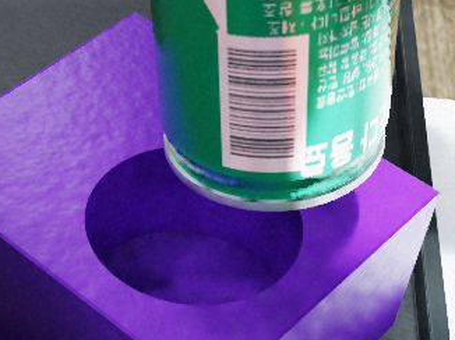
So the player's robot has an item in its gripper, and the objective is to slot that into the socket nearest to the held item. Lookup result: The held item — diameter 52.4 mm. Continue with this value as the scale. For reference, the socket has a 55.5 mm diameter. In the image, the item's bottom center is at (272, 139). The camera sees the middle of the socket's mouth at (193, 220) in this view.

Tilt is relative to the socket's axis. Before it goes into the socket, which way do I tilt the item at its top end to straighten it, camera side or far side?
Camera side
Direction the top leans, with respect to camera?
Away from the camera.
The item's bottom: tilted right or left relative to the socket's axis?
right
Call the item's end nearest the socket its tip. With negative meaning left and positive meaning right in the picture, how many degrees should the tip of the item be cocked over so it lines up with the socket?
-7.9°
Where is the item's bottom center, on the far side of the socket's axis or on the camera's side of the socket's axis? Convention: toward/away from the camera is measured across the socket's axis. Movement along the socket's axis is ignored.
far side
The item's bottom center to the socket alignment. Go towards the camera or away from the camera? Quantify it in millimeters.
4.9 mm towards
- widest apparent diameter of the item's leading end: 221 px
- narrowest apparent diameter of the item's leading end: 137 px
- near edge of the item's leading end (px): (262, 212)
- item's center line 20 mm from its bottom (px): (272, 70)
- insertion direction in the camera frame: [-0.02, 0.66, 0.75]
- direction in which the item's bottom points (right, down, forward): [0.10, 0.71, 0.70]
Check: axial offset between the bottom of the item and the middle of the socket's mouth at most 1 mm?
no
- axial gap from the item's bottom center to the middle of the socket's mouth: 26.4 mm
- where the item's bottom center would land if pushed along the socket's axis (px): (258, 216)
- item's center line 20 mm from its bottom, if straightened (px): (284, 73)
